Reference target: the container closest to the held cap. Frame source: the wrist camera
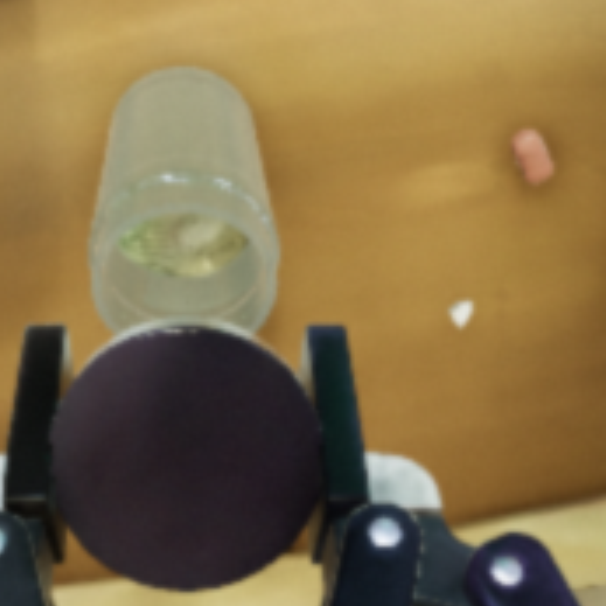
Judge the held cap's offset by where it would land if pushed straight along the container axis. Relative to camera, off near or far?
Far
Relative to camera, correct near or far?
Near
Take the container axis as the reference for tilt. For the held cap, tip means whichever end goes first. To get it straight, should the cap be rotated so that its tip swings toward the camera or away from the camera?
Toward the camera
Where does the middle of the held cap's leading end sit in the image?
(186, 445)
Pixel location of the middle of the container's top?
(184, 286)
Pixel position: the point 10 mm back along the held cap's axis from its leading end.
(186, 462)
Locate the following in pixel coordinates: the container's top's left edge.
(90, 288)
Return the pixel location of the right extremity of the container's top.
(277, 285)
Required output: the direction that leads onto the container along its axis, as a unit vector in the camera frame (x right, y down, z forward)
[0.00, -0.61, 0.79]
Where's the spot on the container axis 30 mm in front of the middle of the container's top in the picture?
(185, 376)
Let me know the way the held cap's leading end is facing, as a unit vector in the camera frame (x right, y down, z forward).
[0.02, -0.19, 0.98]
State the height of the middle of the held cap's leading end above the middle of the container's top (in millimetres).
43 mm
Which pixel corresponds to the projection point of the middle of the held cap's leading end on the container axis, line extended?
(185, 423)
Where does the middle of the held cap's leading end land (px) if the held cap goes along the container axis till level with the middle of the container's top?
(184, 306)
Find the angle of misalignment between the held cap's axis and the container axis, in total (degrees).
27.2°
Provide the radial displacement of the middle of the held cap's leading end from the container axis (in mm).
5 mm
